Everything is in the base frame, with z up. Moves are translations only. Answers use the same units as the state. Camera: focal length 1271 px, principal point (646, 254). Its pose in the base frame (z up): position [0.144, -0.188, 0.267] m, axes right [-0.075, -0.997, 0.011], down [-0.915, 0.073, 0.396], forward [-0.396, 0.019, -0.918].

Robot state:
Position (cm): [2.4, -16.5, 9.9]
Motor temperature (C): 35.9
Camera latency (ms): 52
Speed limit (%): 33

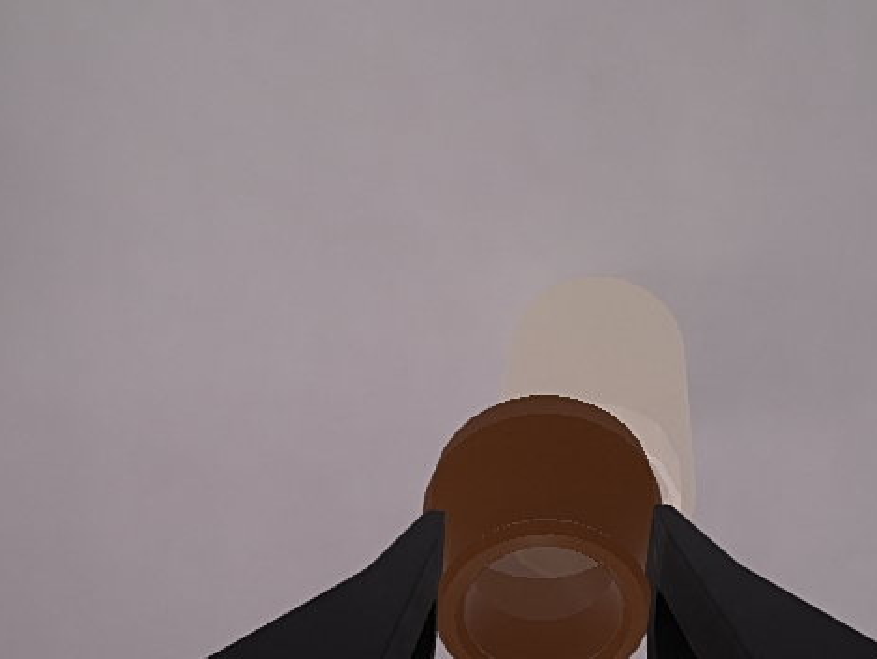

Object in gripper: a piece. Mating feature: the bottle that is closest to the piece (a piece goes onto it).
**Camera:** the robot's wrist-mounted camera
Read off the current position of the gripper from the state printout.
[2.4, -16.5, 9.9]
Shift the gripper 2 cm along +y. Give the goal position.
[2.4, -14.5, 9.9]
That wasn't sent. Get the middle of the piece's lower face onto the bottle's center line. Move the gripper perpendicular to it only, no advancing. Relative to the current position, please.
[-1.3, -0.6, 0.0]
